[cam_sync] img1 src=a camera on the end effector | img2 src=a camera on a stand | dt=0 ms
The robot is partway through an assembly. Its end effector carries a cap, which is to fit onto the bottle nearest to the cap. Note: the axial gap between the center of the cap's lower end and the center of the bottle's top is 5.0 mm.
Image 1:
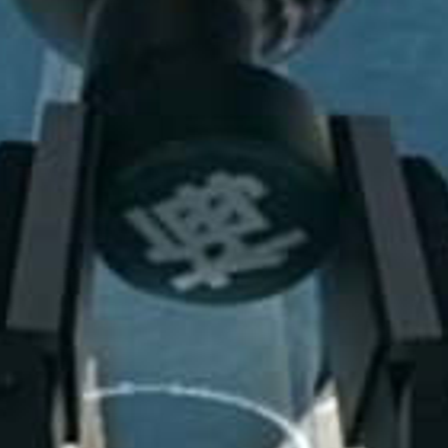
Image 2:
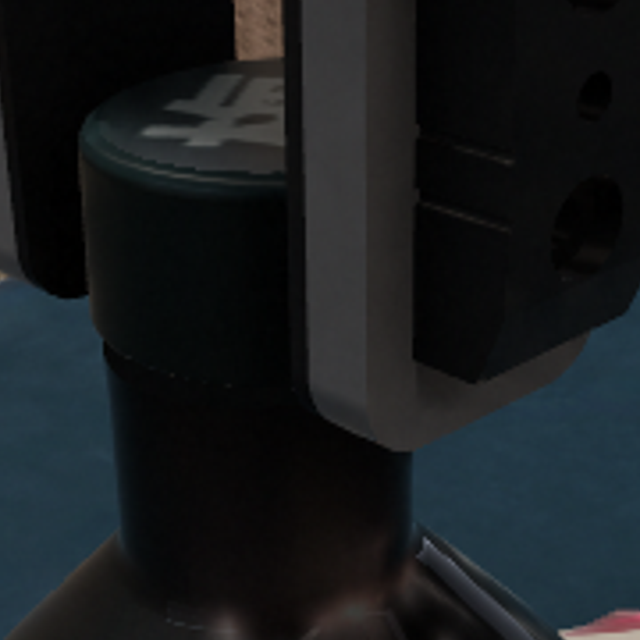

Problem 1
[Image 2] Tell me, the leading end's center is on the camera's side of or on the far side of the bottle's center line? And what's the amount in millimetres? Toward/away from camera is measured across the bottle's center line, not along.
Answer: Camera's side, 4.7 mm
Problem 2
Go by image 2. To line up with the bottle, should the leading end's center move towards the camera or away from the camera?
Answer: Away
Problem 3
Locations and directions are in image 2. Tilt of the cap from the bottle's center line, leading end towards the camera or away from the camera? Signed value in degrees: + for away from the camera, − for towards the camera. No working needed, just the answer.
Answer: -1
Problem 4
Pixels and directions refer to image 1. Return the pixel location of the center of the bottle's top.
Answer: (171, 115)
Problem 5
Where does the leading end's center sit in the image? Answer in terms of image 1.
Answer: (212, 149)
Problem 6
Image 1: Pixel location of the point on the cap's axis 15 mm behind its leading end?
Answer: (215, 235)
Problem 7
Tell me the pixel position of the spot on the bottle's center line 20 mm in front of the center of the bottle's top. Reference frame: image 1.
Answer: (169, 229)
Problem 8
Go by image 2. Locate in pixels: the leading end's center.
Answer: (288, 302)
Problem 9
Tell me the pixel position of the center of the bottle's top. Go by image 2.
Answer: (254, 336)
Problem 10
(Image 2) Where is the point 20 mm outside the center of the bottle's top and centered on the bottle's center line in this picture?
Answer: (241, 93)
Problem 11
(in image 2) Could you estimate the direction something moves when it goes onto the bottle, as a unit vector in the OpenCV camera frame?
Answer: [0.12, 0.90, 0.43]
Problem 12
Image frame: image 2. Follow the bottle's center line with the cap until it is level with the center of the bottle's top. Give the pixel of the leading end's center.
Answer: (291, 361)
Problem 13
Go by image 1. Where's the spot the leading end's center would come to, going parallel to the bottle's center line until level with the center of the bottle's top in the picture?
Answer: (211, 123)
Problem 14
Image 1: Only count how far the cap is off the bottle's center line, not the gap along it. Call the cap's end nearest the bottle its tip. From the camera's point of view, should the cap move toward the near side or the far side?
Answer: Toward the near side.
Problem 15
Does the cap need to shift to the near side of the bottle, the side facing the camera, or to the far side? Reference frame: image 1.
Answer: near
